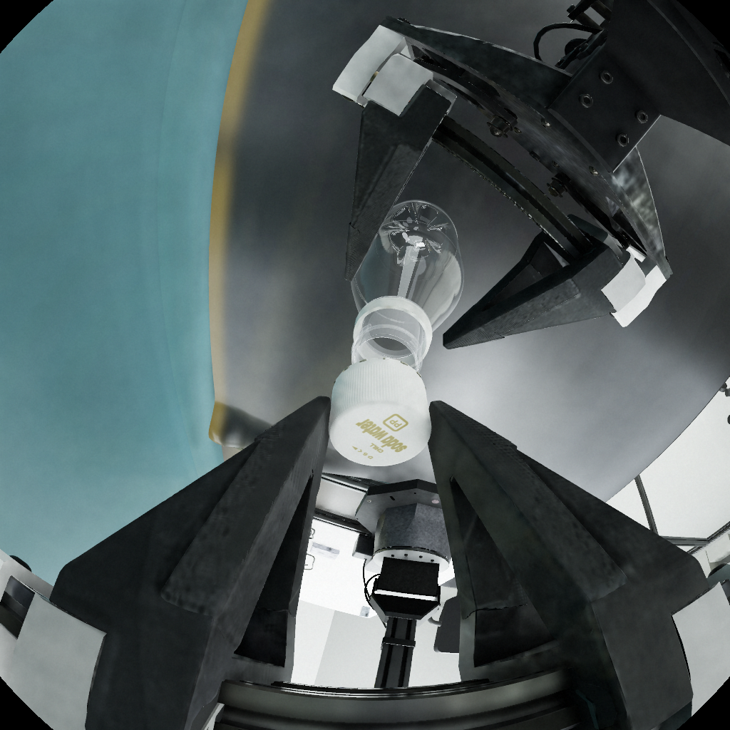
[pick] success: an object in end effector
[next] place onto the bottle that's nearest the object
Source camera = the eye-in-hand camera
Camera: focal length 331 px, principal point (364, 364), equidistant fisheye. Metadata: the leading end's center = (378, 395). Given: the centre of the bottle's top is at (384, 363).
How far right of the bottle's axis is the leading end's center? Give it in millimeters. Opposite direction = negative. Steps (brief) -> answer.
Leading end at (378, 395), bottle at (384, 363)
Gap along the axis ≈ 14.1 mm
Pushed straight on, it lands at (385, 369)
Its miss has a component of 2.1 px right
Scale that way ≈ 2.81 px/mm
Offset = 2.1 / 2.81 = 0.7 mm
=> 0.7
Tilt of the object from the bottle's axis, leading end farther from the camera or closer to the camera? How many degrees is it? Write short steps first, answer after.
Leading end at (378, 395)
10 mm back along its center line: (379, 417)
If it were straight, that would be at (373, 416)
The difference has a component of 0.7 px closer to the camera
At about 2.28 px/mm, that's 0.7 / 2.28 = 0.3 mm
Its tail end leans asin(0.3 / 10) = 2° that way, so its leading end points farther from the camera
=> 2° farther
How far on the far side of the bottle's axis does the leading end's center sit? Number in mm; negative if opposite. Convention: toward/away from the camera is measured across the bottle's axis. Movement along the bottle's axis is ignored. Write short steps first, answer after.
Leading end at (378, 395), bottle at (384, 363)
Gap along the axis ≈ 14.1 mm
Pushed straight on, it lands at (385, 369)
Its miss has a component of 5.1 px farther from the camera
Scale that way ≈ 2.24 px/mm
Offset = 5.1 / 2.24 = 2.3 mm
=> 2.3
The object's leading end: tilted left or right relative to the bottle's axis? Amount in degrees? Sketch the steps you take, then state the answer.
Leading end at (378, 395)
10 mm back along its center line: (379, 417)
If it were straight, that would be at (373, 416)
The difference has a component of 6.1 px right
At about 3.31 px/mm, that's 6.1 / 3.31 = 1.8 mm
Its tail end leans asin(1.8 / 10) = 10° that way, so its leading end points left
=> 10° left
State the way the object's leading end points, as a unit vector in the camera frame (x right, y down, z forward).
[0.01, -0.60, 0.80]
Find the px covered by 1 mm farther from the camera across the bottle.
2.3
